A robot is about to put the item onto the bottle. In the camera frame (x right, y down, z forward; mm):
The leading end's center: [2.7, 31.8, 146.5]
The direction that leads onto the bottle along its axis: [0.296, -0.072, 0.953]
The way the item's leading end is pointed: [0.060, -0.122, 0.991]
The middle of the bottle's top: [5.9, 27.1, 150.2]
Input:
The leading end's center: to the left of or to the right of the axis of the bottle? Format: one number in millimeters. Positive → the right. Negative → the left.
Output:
-1.9

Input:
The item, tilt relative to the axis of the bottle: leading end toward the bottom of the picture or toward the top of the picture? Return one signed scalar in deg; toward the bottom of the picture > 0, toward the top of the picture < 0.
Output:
-3

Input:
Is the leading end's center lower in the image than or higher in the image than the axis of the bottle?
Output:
Lower

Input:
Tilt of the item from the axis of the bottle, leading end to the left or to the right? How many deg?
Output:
Left, 14°
